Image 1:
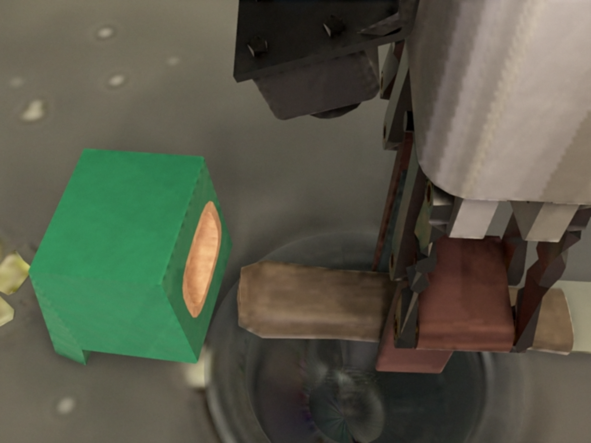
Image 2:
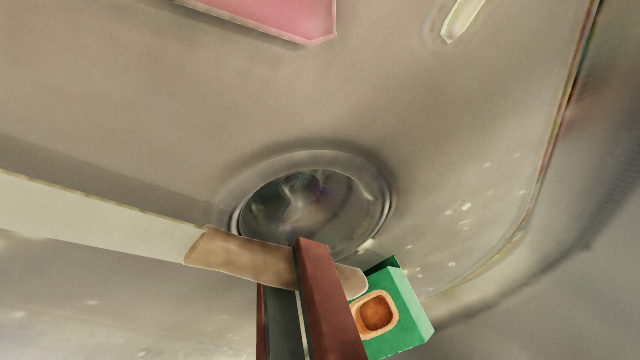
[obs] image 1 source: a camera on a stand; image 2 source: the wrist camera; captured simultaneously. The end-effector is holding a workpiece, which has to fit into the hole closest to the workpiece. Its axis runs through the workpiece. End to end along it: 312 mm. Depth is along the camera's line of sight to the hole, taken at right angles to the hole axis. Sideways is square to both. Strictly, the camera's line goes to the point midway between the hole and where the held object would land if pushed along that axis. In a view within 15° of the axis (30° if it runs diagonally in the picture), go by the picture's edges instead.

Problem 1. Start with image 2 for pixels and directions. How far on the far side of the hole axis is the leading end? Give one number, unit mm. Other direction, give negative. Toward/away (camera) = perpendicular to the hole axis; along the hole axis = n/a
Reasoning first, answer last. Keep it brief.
Image 2: leading end at (357,287), hole at (371,314)
Image 1: leading end at (236,295), hole at (203,258)
Let g be the gap along the axis, d the offset away from image 2's camera, and s the offset downward in image 2
s ≈ -16.9 mm
In image 2 it looks 2.4 mm out along the axis: 0.36 g + 0.92 d + 0.12 s = 2.4
In image 1 it looks 11.7 mm out along the axis: 0.95 g + 0.23 d - 0.23 s = 11.7
Solving: g = 7.8 mm, d = 1.8 mm
Answer: +1.8
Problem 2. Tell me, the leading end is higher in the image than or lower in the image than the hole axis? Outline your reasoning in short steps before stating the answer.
Leading end at (357,287), hole at (371,314)
Gap along the axis ≈ 7.9 mm
Pushed straight in, it lands at (362,286)
Its miss has a component of 28.4 px toward the top of the picture
Scale that way ≈ 1.69 px/mm
Offset = 28.4 / 1.69 = 16.8 mm
Answer: higher
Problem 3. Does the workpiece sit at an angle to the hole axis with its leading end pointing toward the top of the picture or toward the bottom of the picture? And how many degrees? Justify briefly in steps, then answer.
Leading end at (357,287)
50 mm back along its center line: (300,272)
If it were straight, that would be at (318,289)
The difference has a component of 21.1 px toward the top of the picture
At about 2.06 px/mm, that's 21.1 / 2.06 = 10.2 mm
Its back end leans asin(10.2 / 50) = 12° that way, so its leading end points toward the bottom of the picture
Answer: down, 12 degrees
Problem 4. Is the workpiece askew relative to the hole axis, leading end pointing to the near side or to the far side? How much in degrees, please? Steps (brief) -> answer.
Leading end at (357,287)
50 mm back along its center line: (300,272)
If it were straight, that would be at (318,289)
The difference has a component of 18.6 px to the far side
At about 1.61 px/mm, that's 18.6 / 1.61 = 11.6 mm
Its back end leans asin(11.6 / 50) = 13° that way, so its leading end points to the near side
Answer: near side, 13 degrees
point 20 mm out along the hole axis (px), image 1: (266,264)
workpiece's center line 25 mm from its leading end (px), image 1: (315,301)
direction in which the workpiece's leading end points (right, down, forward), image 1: [-0.99, -0.08, -0.09]
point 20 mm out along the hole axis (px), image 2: (359,318)
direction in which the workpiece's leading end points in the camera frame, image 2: [0.72, 0.42, 0.55]
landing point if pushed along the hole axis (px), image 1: (213,293)
